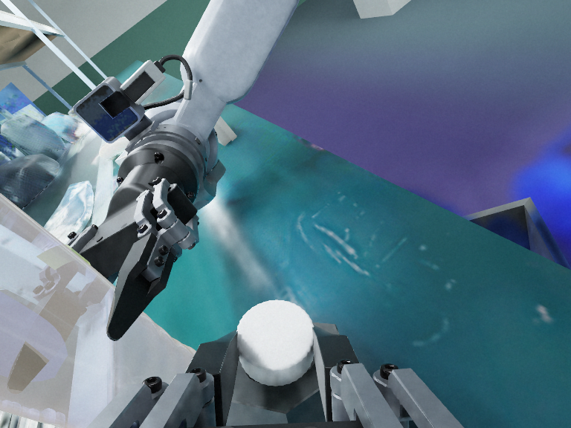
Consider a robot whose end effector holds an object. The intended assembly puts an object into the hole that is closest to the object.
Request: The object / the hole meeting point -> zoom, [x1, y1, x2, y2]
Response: [180, 248, 360, 428]
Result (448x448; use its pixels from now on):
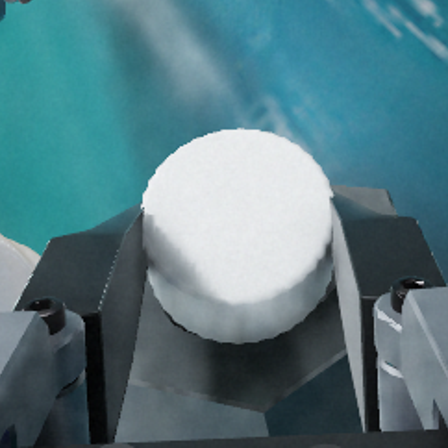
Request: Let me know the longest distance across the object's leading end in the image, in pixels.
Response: 189
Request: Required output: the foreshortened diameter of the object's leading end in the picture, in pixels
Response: 173
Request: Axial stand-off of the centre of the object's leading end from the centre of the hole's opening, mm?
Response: 10.4 mm
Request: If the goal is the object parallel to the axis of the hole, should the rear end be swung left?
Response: yes
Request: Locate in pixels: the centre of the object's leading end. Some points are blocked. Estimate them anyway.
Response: [241, 250]
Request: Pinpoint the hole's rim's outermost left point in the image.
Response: [159, 297]
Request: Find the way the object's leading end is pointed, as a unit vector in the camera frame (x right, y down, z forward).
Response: [0.03, 0.77, 0.64]
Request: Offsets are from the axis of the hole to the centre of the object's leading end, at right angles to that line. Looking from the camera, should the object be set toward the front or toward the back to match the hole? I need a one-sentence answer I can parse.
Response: It should be set toward the back.
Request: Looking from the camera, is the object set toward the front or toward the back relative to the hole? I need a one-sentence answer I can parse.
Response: It is set toward the front.
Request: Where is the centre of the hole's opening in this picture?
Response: [251, 270]
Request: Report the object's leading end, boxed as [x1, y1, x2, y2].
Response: [146, 170, 335, 344]
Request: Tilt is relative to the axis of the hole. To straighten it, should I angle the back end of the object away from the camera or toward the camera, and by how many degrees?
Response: Away from the camera, 27 degrees
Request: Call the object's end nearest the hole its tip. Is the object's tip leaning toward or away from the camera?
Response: It's leaning away from the camera.
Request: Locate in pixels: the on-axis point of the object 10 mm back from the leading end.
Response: [238, 222]
